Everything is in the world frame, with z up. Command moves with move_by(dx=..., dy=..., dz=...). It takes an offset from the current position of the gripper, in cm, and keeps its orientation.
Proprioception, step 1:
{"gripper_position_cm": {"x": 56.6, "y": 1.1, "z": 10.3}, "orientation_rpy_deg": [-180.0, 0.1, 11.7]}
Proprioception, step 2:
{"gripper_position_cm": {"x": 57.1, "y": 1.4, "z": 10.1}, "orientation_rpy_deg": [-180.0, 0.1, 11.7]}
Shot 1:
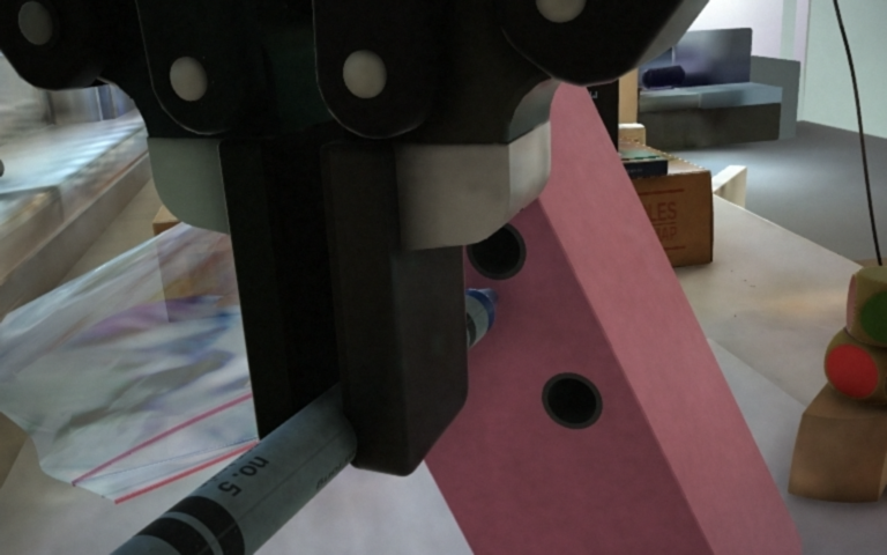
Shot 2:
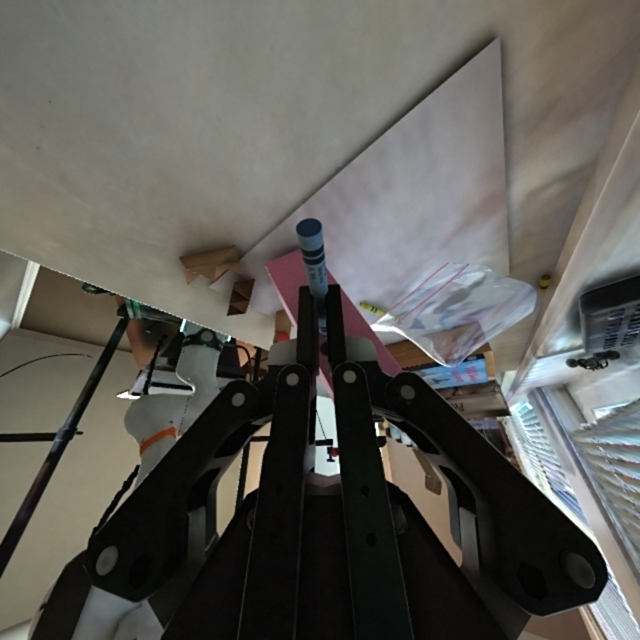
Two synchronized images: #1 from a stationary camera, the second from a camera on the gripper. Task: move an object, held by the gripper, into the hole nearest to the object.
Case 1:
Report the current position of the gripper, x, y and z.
{"x": 57.1, "y": 1.4, "z": 10.1}

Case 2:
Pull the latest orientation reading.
[-180.0, 0.1, 11.7]

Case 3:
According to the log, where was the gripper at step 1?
{"x": 56.6, "y": 1.1, "z": 10.3}
